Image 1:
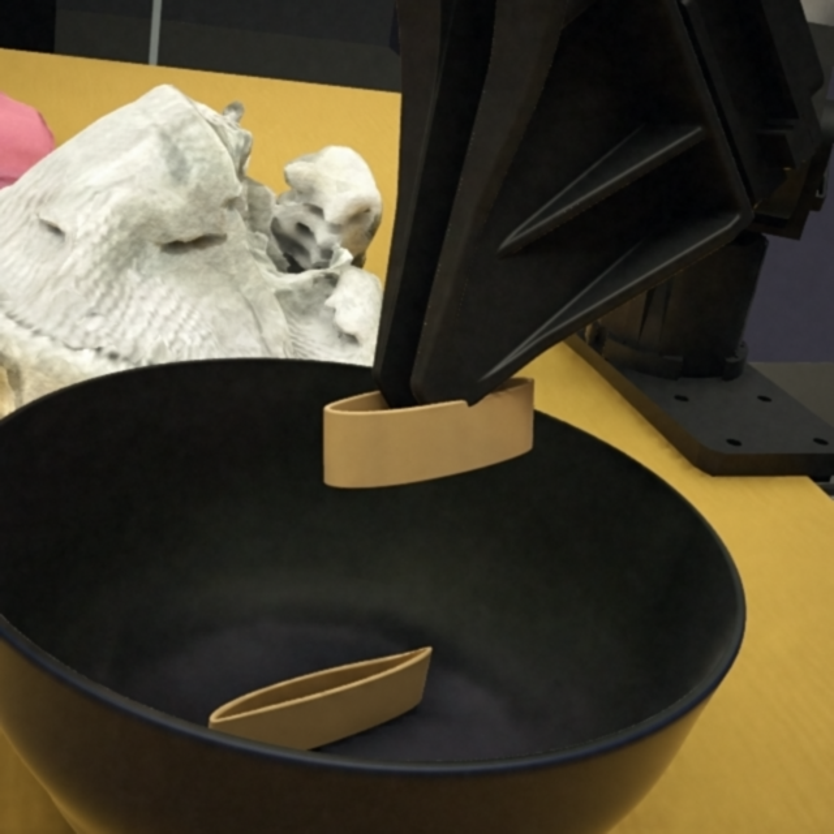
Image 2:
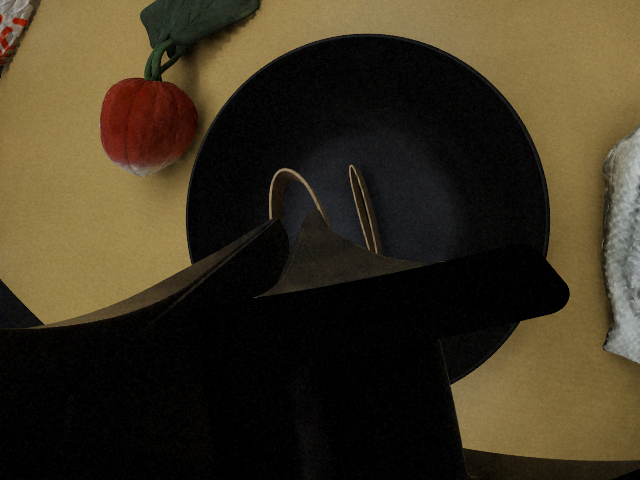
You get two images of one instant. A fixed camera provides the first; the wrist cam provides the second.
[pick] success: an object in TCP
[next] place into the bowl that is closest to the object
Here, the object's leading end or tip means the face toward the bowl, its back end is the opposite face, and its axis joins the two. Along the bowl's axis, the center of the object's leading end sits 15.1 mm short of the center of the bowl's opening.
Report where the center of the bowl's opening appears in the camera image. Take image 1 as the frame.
(355, 511)
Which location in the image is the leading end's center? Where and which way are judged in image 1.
(430, 466)
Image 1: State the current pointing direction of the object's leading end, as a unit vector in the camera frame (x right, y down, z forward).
[-0.01, 0.97, 0.25]
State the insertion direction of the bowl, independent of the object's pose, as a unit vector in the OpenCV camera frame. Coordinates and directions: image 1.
[-0.16, 0.90, 0.40]
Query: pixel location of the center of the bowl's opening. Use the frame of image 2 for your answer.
(342, 215)
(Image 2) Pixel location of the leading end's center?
(309, 244)
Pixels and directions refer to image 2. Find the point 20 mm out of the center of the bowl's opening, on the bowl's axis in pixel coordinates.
(327, 213)
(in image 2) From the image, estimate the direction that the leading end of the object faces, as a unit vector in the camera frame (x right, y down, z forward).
[0.13, 0.02, 0.99]
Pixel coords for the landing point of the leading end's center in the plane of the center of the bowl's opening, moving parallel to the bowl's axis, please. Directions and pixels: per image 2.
(322, 242)
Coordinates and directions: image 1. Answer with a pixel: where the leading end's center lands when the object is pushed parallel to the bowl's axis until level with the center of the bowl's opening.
(418, 528)
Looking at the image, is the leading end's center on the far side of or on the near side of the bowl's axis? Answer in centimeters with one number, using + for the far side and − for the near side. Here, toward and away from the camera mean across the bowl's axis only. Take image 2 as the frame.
0.92
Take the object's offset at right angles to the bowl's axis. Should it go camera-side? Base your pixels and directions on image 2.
Yes.
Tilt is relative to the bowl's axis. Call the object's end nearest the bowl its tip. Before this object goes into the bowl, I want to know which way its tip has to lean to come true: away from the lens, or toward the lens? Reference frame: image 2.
Toward the lens
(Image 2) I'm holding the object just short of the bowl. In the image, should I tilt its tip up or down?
Up
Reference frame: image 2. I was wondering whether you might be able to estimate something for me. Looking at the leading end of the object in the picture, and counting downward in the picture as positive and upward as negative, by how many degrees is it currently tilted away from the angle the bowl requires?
+3°
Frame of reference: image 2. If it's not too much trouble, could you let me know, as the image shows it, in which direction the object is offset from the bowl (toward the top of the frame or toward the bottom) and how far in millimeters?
Toward the bottom of the frame, 11.0 mm
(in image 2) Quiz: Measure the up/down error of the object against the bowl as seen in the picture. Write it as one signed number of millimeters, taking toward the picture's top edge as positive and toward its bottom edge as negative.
-11.0 mm
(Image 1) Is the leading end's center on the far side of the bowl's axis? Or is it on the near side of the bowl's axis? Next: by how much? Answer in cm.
0.30 cm to the near side
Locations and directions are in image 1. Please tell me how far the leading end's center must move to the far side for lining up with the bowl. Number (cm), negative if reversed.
0.30
